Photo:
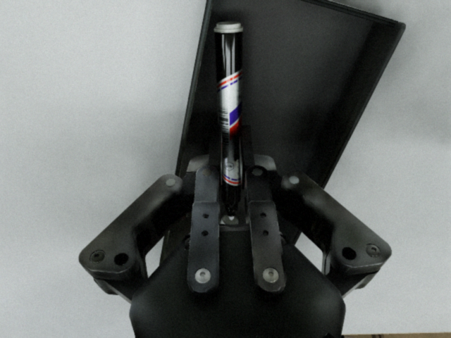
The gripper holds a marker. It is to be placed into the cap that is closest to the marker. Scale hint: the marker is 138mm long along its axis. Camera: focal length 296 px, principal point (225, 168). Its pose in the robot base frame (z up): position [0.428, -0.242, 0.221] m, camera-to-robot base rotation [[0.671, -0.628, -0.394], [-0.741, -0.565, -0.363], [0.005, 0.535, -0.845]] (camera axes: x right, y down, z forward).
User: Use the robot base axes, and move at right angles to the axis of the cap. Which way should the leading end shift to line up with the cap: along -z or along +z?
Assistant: -z

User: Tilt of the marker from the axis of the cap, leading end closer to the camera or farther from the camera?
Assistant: Farther

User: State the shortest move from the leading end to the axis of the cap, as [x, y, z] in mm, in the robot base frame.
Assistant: [0.1, -0.1, -5.1]

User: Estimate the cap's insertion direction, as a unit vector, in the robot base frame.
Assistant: [-0.87, -0.49, 0.00]

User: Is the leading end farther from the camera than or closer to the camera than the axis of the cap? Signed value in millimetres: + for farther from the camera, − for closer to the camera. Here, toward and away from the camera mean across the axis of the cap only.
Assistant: -5.0

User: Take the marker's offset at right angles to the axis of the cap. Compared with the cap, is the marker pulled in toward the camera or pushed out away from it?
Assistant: Pulled in

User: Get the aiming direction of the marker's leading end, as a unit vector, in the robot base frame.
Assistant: [-0.73, -0.69, 0.00]

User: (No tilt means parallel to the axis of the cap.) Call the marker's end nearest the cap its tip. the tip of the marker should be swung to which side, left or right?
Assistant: left

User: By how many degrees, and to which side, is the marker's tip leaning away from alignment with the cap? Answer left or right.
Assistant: 14.0 degrees, right

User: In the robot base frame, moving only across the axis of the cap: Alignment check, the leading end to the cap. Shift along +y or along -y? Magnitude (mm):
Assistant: -y, 0.1 mm
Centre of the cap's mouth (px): (230, 219)
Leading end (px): (231, 219)
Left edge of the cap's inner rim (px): (223, 217)
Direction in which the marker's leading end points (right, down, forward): [0.02, 0.84, 0.54]
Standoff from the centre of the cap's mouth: 4.7 mm
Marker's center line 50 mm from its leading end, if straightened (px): (248, 166)
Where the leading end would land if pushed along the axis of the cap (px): (230, 224)
